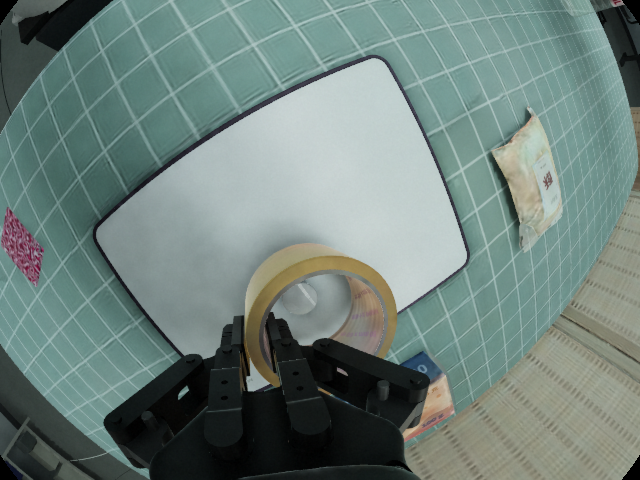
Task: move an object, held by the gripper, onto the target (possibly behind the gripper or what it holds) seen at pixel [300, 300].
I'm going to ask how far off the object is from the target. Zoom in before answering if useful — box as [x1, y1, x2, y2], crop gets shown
[200, 230, 380, 410]
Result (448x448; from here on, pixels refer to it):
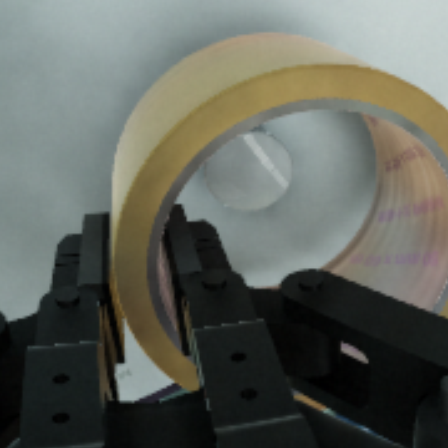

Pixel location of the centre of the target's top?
(250, 176)

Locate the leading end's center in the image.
(265, 182)

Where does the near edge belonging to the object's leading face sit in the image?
(226, 38)

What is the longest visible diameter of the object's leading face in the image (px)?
297

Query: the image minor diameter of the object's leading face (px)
273

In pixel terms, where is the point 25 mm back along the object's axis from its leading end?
(285, 212)

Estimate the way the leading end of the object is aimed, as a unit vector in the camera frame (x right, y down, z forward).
[-0.26, -0.11, 0.96]

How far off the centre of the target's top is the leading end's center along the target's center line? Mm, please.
8 mm

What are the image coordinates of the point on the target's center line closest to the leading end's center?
(253, 187)

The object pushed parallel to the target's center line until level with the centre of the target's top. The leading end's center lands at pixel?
(262, 171)

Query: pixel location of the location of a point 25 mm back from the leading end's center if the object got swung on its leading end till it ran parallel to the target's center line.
(277, 223)

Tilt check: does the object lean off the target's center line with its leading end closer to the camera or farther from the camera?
farther

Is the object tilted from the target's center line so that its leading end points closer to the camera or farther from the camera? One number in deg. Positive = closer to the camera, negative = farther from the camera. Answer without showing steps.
-6

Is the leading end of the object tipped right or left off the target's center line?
left

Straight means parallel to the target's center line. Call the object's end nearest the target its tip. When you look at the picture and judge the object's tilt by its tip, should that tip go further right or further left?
The tip should go further right.
